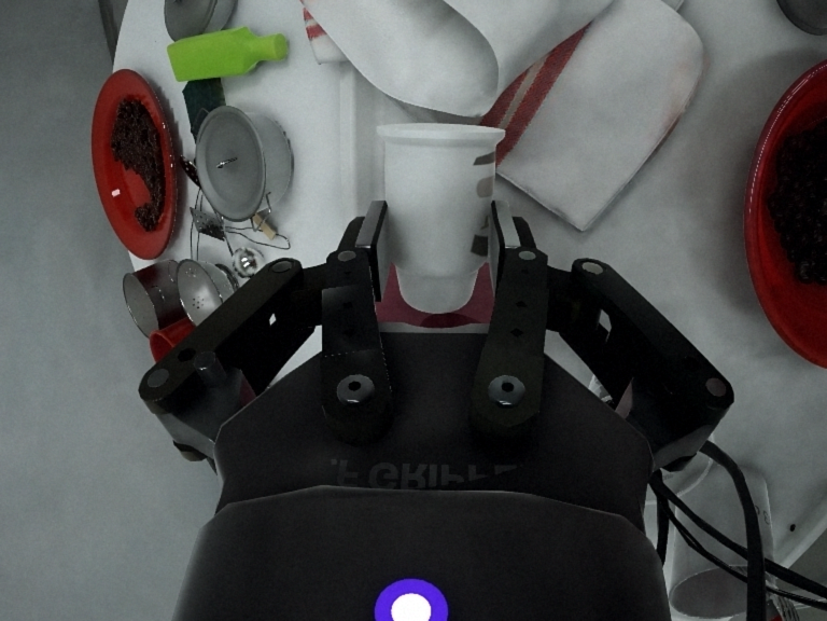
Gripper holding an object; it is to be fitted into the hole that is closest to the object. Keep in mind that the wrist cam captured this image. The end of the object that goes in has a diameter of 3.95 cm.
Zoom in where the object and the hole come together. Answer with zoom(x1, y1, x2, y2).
zoom(260, 0, 730, 470)
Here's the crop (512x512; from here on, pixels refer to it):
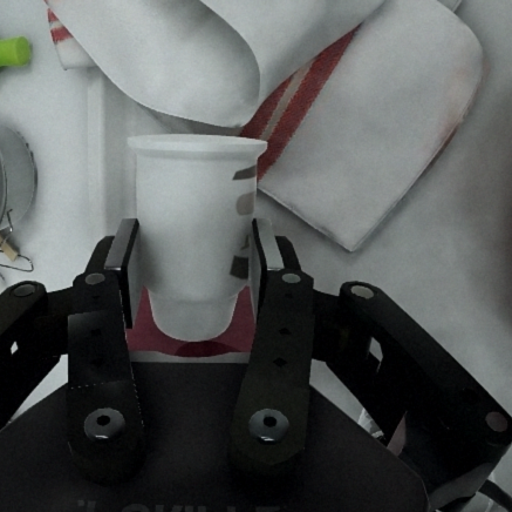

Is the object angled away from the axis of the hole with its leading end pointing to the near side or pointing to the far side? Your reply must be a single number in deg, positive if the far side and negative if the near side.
-3

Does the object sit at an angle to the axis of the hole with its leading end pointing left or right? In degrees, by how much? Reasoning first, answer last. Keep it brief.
Leading end at (191, 329)
50 mm back along its center line: (195, 198)
If it were straight, that would be at (230, 207)
The difference has a component of 36.7 px left
At about 2.97 px/mm, that's 36.7 / 2.97 = 12.4 mm
Its tail end leans asin(12.4 / 50) = 14° that way, so its leading end points right
=> 14 degrees right

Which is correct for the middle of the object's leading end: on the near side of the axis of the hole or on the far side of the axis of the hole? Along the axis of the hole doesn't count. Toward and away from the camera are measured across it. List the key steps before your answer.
Leading end at (191, 329), hole at (220, 369)
Gap along the axis ≈ 25.8 mm
Pushed straight in, it lands at (175, 379)
Its miss has a component of 24.7 px to the near side
Scale that way ≈ 1.41 px/mm
Offset = 24.7 / 1.41 = 17.5 mm
=> near side

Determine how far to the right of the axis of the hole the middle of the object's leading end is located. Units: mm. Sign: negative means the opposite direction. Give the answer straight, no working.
-16.4

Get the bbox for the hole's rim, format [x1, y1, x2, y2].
[173, 340, 264, 403]

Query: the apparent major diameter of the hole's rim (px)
95

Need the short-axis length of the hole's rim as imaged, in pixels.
56

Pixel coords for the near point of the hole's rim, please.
(211, 398)

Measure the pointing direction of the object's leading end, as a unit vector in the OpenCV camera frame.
[-0.01, 0.88, 0.48]

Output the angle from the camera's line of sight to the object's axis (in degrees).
63

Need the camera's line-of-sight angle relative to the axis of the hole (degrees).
54
